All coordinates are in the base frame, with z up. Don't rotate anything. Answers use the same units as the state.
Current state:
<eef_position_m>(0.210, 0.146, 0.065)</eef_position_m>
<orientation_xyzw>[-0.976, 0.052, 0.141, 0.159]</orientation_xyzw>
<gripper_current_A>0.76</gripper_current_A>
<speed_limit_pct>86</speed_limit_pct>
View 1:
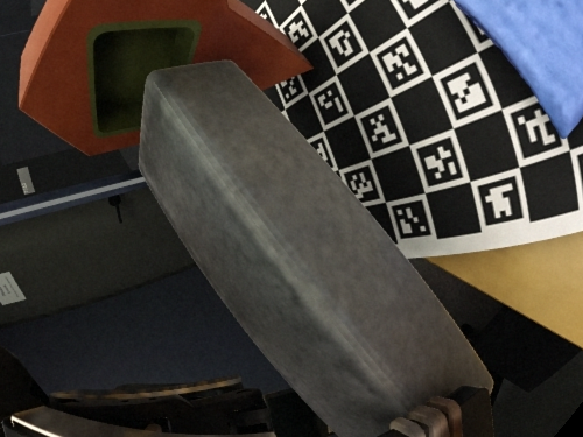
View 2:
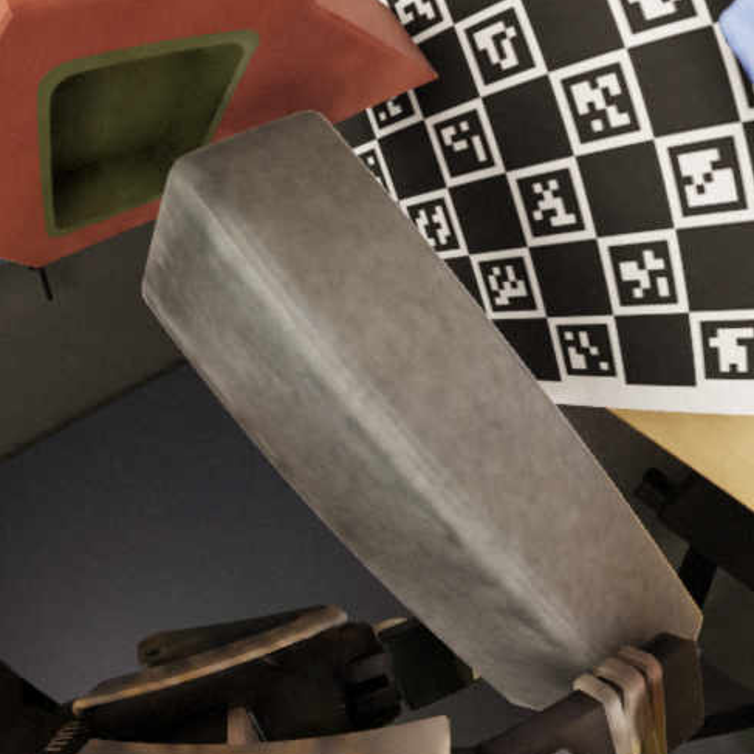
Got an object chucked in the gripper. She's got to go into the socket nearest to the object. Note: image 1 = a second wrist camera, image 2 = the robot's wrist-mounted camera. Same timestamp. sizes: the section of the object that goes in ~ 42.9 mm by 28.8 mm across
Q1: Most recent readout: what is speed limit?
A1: 86%
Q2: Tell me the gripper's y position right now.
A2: 0.146
